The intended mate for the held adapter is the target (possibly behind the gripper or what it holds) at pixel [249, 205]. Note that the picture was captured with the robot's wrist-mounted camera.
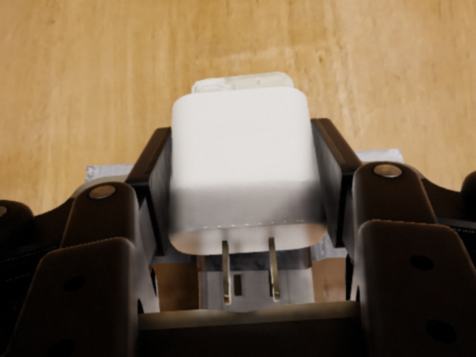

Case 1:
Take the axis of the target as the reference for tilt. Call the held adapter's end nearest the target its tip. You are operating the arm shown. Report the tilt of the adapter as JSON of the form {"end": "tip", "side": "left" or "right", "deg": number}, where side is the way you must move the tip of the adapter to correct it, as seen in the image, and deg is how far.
{"end": "tip", "side": "right", "deg": 3}
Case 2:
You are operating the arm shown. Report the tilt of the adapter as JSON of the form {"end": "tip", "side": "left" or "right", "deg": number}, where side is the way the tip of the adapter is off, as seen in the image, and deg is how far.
{"end": "tip", "side": "left", "deg": 3}
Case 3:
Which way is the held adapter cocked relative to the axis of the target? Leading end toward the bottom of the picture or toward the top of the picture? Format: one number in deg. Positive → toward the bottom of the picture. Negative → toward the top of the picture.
12
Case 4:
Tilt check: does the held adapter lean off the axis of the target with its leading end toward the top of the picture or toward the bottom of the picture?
Down
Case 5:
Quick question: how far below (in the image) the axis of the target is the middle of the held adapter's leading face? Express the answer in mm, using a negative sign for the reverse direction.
-3.0
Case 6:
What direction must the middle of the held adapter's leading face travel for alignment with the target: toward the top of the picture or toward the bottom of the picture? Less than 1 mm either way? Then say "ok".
Down
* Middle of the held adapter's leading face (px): [245, 191]
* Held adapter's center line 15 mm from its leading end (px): [243, 172]
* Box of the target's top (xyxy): [196, 139, 308, 274]
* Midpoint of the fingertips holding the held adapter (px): [242, 150]
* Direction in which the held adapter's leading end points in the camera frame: [0.05, 0.42, 0.91]
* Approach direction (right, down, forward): [0.11, 0.22, 0.97]
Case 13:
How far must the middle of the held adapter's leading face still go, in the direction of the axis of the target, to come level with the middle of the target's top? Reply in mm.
Hard to tell from nearly end-on: about 5 to 18 mm. A side view would help.
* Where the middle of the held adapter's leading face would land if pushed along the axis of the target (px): [248, 197]
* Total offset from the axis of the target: 3.0 mm
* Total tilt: 12°
